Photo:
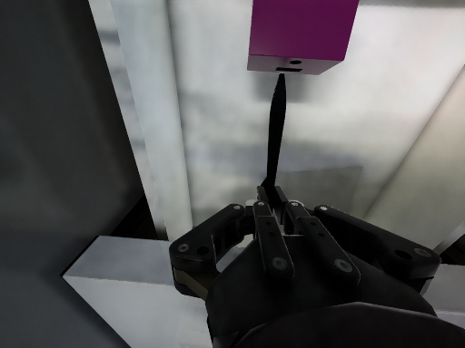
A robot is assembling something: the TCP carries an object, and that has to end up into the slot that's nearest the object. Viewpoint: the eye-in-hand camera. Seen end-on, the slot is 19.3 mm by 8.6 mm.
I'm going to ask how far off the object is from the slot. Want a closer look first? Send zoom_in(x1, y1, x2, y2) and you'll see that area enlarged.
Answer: zoom_in(250, 50, 350, 150)
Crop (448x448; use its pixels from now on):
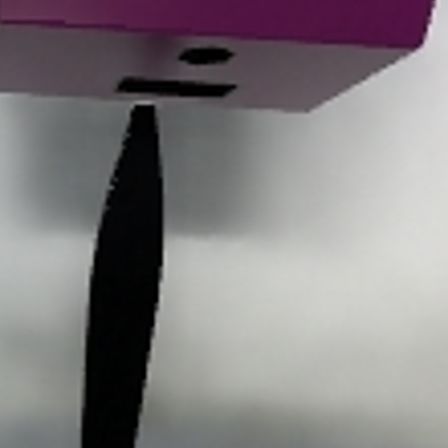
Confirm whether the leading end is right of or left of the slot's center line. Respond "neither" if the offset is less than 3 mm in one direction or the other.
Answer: left
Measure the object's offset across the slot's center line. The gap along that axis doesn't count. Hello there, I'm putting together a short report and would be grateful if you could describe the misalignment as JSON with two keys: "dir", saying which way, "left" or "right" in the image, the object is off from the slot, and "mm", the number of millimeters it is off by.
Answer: {"dir": "left", "mm": 4.6}
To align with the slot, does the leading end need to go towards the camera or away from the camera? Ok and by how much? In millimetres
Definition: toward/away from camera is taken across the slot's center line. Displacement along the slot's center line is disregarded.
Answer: Can't tell exactly from this view: somewhere between 8.0 mm towards and 2.0 mm away. I'd look again from closer, or from another side.
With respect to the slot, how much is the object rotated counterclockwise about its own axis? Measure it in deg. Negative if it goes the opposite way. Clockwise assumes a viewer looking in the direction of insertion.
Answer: -2
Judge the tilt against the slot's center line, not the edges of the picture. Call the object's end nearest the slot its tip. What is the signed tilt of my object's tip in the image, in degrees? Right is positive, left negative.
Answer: -3°
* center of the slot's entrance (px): [174, 88]
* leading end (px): [144, 105]
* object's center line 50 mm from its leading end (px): [115, 389]
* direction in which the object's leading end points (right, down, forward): [0.01, -0.94, -0.34]
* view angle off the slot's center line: 75°
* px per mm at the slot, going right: 6.0
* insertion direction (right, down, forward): [0.07, -0.94, -0.32]
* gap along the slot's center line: 2.2 mm
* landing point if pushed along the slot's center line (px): [146, 91]
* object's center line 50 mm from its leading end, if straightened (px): [101, 389]
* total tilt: 4°
